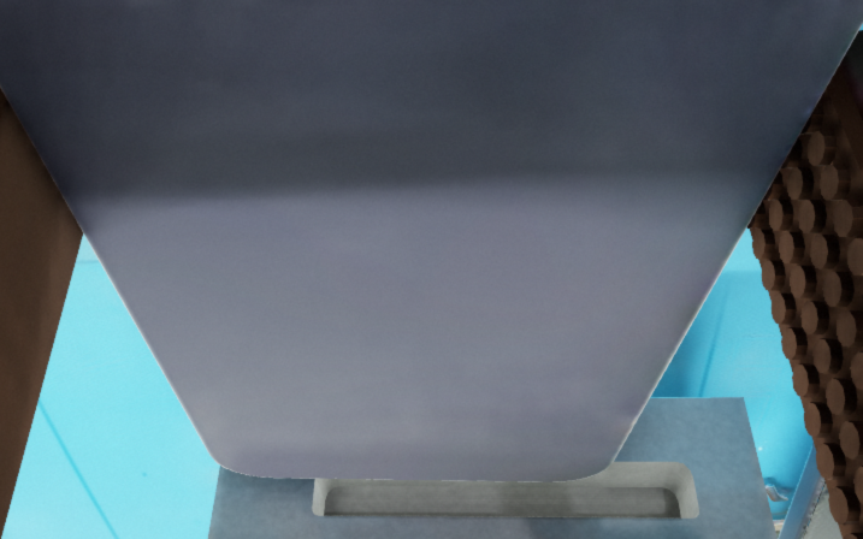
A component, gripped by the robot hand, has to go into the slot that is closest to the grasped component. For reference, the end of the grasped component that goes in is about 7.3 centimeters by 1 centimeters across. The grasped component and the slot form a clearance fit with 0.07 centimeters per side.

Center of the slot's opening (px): [501, 488]
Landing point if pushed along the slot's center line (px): [413, 471]
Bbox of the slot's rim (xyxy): [311, 461, 700, 518]
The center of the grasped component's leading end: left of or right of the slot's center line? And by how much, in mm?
Left, 17.2 mm
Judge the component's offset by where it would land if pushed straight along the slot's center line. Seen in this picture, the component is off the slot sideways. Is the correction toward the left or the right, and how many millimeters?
Toward the right, 17.2 mm
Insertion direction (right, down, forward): [0.07, 0.58, 0.81]
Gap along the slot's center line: 6.6 mm
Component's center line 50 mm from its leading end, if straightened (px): [390, 317]
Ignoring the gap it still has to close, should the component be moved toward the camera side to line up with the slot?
Yes
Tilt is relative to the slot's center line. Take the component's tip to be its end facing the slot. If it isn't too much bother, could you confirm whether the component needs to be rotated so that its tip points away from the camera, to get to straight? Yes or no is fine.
No
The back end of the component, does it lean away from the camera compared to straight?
No
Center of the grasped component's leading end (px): [411, 458]
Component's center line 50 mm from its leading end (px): [410, 327]
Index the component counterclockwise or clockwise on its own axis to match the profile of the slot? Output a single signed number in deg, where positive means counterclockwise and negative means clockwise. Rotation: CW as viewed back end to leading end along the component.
0
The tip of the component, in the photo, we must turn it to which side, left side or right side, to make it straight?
right
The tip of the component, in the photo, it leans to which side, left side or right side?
left
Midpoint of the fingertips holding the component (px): [409, 52]
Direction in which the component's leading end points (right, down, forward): [0.02, 0.55, 0.84]
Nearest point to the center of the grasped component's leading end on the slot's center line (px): [502, 475]
